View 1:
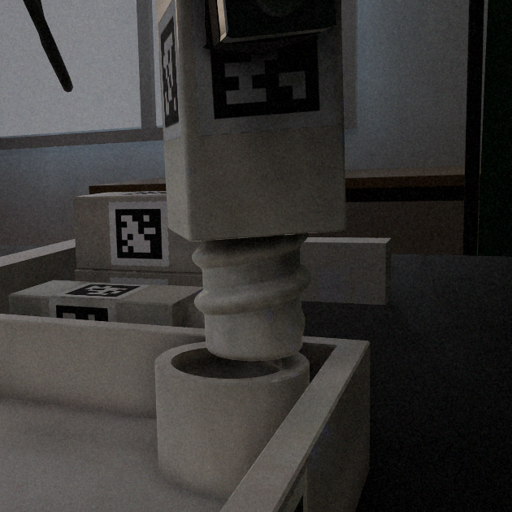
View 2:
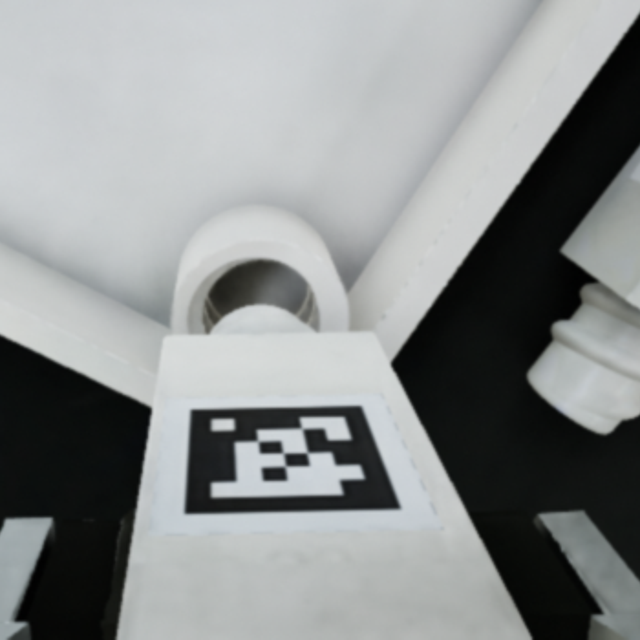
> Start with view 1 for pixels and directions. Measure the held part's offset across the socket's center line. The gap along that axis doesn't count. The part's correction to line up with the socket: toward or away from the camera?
Toward

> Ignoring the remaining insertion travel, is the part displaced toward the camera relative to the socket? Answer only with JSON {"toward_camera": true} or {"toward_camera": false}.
{"toward_camera": false}

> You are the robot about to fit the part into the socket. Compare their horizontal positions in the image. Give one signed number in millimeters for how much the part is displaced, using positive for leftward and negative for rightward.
-5.6 mm

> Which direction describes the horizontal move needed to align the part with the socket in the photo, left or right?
Left
